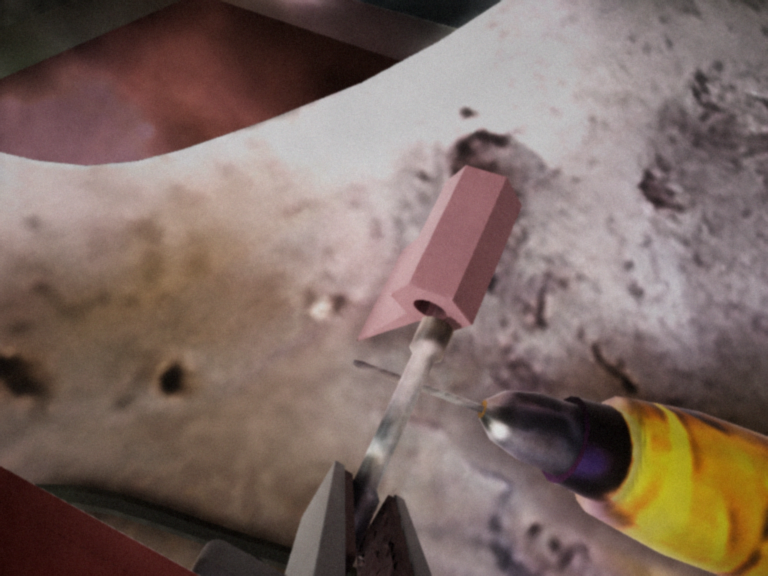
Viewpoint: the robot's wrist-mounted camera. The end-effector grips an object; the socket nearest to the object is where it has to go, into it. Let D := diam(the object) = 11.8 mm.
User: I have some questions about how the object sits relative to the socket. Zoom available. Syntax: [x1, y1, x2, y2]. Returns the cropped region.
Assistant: [320, 280, 510, 470]
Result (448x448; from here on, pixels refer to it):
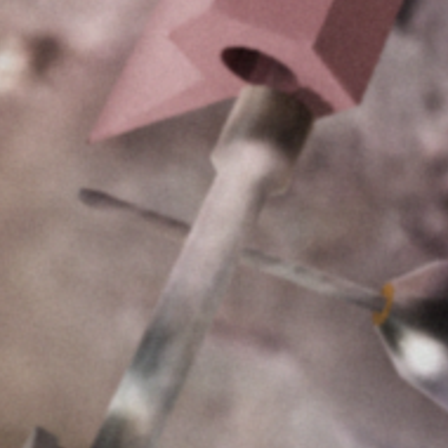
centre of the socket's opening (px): [259, 70]
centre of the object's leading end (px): [277, 107]
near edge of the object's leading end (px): [285, 92]
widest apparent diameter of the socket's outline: 85 px
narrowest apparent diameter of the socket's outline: 34 px
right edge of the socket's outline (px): [299, 87]
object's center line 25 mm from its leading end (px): [210, 256]
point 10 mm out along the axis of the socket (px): [233, 127]
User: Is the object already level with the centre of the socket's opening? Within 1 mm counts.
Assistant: no
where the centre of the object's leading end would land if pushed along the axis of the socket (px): [285, 90]
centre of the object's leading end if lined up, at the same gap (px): [251, 86]
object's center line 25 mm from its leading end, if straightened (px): [211, 257]
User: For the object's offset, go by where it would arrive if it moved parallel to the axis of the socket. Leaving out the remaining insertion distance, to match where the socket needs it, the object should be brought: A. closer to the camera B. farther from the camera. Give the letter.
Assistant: A
